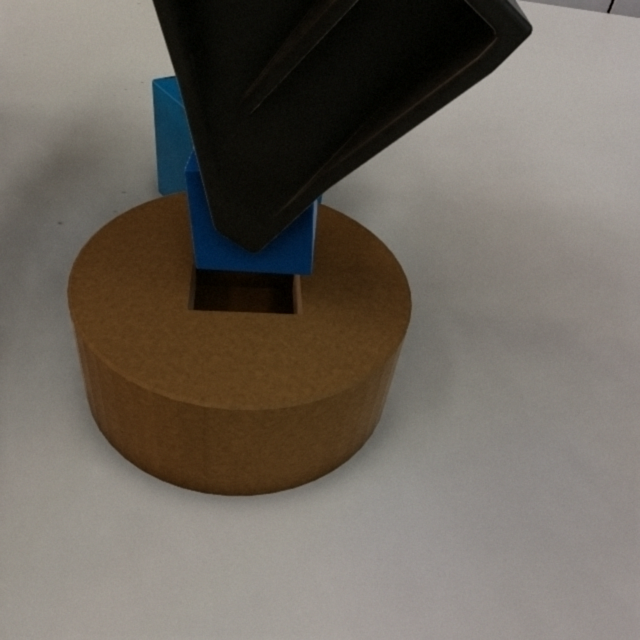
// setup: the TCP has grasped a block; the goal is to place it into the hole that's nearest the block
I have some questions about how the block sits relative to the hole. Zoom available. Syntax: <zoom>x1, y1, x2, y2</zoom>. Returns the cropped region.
<zoom>130, 150, 350, 370</zoom>
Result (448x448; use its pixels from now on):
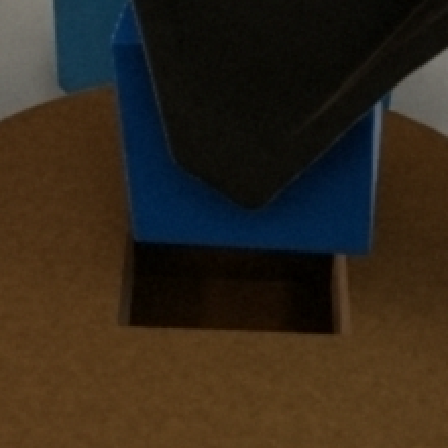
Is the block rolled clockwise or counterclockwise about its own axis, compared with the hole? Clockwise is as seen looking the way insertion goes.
clockwise
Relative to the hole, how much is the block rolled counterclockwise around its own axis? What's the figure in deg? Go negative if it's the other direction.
-7
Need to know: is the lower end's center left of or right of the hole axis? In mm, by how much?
right, 3 mm
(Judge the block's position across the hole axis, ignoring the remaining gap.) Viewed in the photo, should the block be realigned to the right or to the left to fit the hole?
Left
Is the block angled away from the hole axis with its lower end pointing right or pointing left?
right
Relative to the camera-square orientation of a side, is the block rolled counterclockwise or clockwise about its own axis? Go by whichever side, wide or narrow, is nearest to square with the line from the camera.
clockwise
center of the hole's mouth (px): (236, 256)
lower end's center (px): (265, 182)
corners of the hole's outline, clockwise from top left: (132, 185), (340, 196), (351, 335), (116, 325)
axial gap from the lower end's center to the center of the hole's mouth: 13 mm
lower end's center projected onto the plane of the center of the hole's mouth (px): (259, 256)
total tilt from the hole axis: 5 degrees
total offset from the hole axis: 3 mm
